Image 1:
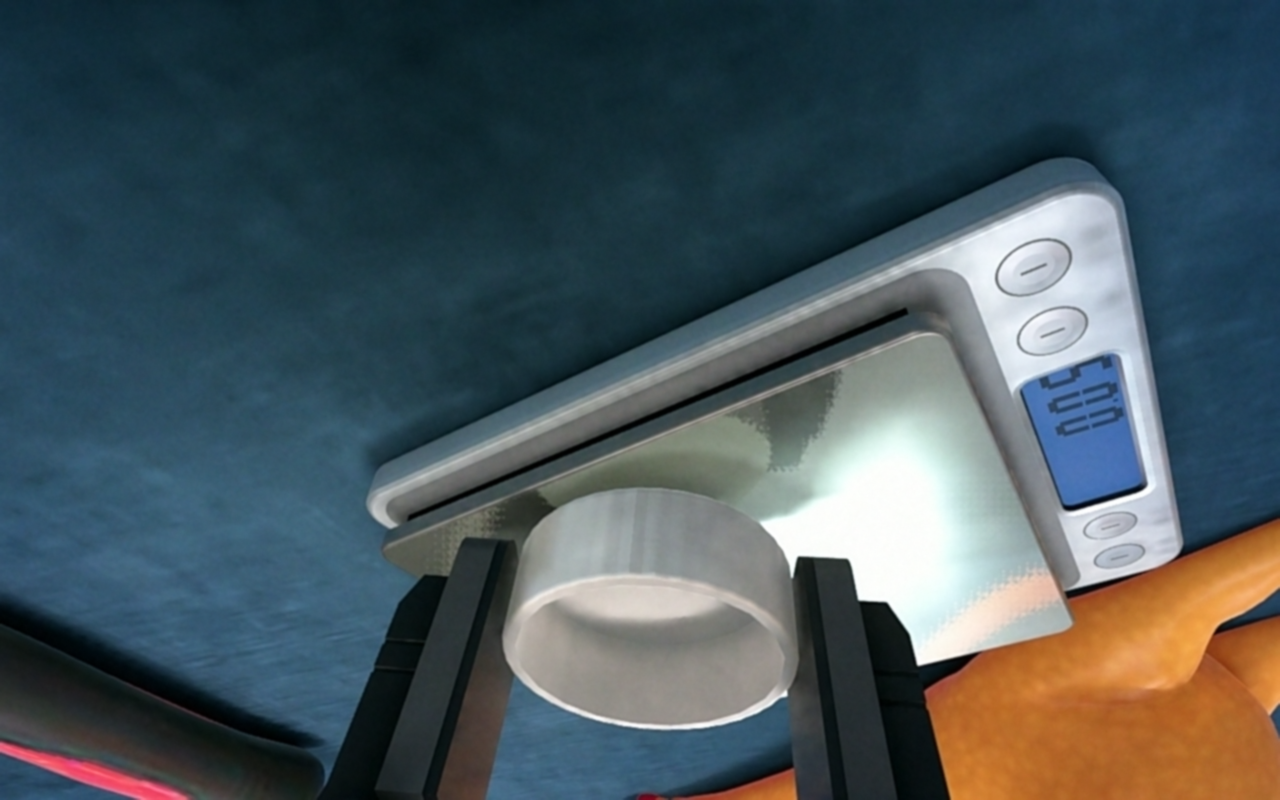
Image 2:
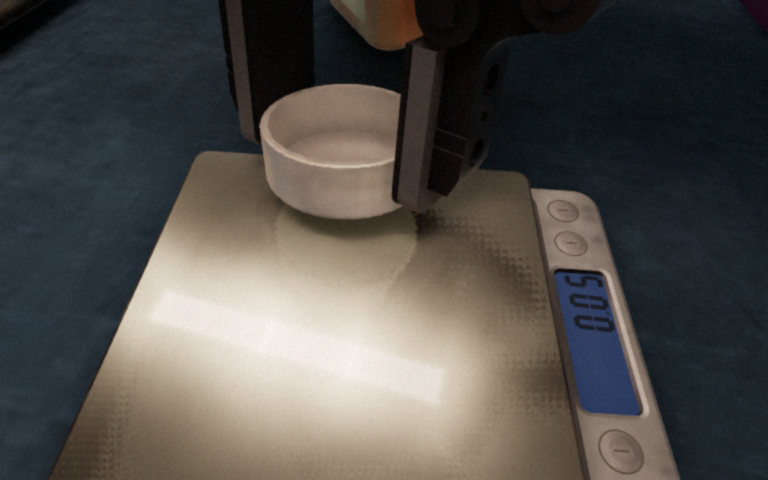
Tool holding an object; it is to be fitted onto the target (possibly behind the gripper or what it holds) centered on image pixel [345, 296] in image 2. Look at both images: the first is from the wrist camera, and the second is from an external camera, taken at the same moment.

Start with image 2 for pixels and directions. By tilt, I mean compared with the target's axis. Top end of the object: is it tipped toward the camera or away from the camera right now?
away
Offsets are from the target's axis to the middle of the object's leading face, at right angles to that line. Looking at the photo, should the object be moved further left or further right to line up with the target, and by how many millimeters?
Further left, 1 mm
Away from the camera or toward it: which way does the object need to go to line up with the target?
toward
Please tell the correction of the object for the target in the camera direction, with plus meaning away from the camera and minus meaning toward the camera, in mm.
-32 mm
